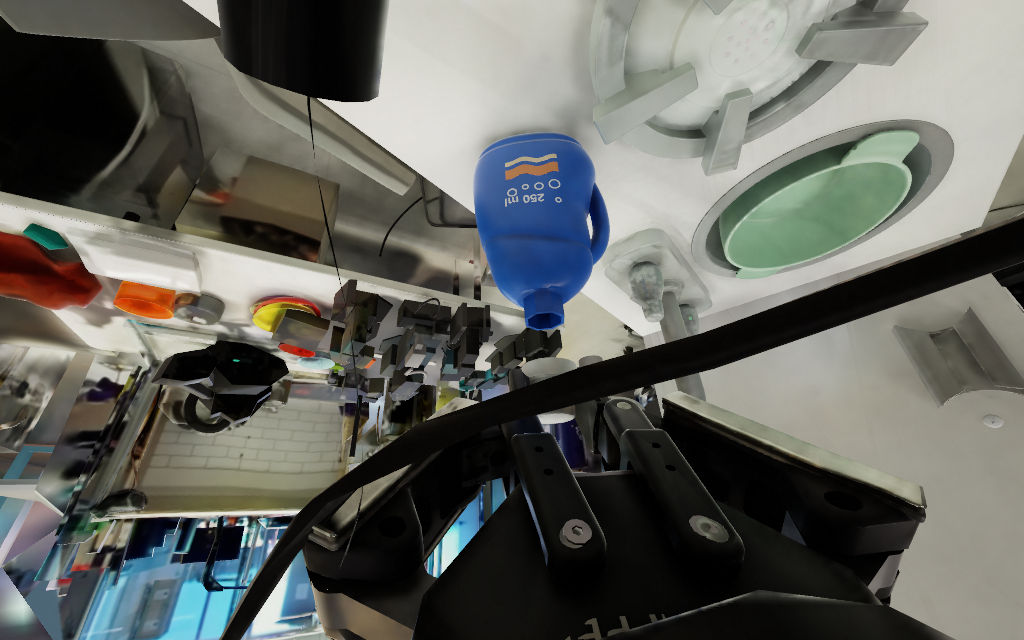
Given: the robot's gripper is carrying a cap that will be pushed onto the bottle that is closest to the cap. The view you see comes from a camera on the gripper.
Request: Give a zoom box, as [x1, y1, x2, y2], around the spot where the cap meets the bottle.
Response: [460, 270, 640, 450]
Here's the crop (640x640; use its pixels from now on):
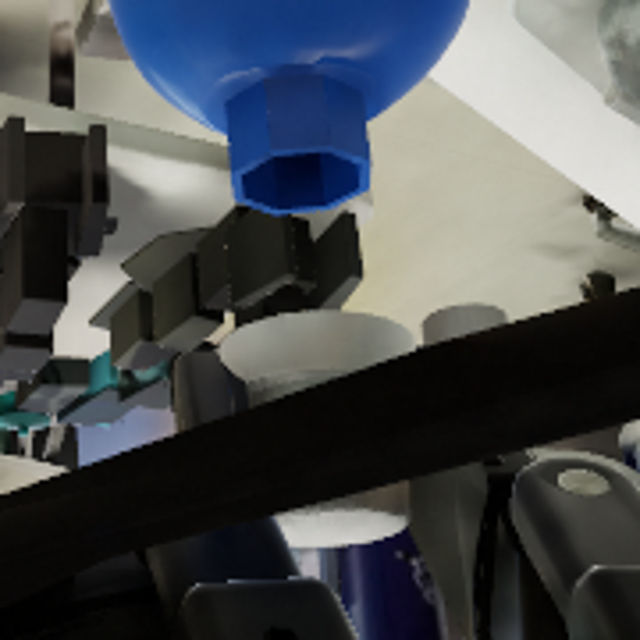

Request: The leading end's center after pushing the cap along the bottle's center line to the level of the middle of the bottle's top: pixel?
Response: (300, 190)

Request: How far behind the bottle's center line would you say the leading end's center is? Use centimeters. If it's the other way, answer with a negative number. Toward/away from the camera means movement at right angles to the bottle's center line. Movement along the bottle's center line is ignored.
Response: +0.2

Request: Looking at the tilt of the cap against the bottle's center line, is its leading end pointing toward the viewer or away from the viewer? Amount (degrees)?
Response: 0°

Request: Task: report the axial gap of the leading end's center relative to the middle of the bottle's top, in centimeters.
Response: 2.2

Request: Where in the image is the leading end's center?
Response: (316, 344)

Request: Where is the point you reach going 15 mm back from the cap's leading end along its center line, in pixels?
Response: (326, 460)

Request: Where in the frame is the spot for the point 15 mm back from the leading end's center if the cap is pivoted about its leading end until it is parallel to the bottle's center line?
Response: (328, 459)

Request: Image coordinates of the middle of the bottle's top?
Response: (301, 182)

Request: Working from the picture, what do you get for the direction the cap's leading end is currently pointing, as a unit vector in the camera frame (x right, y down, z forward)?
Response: [-0.04, -0.88, 0.47]
